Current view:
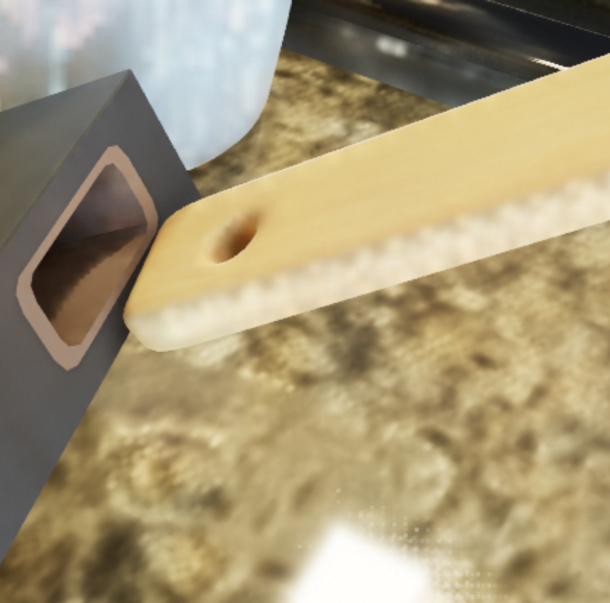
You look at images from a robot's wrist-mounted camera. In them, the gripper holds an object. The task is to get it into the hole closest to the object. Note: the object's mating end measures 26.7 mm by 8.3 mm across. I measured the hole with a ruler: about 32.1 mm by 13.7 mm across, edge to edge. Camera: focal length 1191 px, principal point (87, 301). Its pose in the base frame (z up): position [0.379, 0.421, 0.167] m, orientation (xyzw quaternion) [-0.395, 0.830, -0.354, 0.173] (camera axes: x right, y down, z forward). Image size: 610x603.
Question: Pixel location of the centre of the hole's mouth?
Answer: (93, 252)
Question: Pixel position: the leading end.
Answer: (153, 283)
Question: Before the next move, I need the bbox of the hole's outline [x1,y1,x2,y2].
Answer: [24, 155, 152, 357]
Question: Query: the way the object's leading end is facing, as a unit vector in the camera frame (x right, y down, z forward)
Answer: [-0.71, 0.23, 0.67]
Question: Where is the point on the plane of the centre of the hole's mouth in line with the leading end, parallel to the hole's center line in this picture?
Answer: (142, 285)
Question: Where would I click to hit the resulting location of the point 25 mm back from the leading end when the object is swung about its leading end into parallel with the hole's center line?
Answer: (297, 255)
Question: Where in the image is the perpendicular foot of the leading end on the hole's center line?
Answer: (104, 249)
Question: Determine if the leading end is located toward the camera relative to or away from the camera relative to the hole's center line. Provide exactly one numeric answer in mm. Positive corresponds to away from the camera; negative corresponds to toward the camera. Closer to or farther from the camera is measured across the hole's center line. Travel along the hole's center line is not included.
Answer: 10.9
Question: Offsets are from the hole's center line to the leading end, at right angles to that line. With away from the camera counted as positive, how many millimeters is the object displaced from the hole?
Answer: 10.9 mm
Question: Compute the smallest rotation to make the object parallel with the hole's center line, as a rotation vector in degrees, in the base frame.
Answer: [4, -6, 1]
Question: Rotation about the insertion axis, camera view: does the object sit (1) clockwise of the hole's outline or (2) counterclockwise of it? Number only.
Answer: 2
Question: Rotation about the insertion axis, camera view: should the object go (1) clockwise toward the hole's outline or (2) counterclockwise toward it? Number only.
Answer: 1
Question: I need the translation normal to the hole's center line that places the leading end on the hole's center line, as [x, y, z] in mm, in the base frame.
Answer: [2.4, 7.8, 9.7]
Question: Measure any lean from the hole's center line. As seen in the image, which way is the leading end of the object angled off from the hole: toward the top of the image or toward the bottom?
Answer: bottom
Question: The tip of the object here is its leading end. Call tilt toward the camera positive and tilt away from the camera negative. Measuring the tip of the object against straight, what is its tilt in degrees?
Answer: -5°
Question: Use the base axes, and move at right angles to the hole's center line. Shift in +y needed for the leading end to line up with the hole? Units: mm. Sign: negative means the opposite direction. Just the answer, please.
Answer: 7.8
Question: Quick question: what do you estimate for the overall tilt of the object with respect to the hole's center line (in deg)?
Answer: 8
